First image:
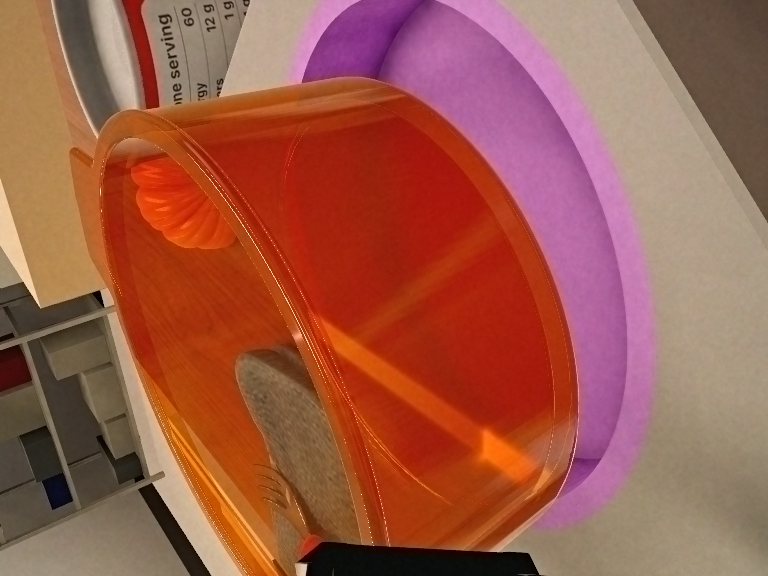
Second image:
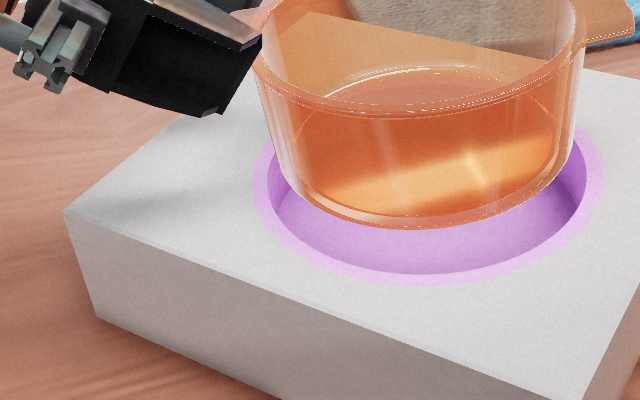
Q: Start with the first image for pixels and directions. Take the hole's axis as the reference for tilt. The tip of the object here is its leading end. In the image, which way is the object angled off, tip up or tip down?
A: Tip up
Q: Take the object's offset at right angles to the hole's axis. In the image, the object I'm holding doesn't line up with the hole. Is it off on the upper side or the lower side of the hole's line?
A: lower
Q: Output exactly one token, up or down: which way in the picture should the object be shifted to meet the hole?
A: up
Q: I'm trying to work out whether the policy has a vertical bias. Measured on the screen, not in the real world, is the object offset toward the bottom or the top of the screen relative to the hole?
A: Bottom
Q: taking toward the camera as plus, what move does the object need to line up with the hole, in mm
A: +7.5 mm
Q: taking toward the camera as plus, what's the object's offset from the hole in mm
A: -7.5 mm
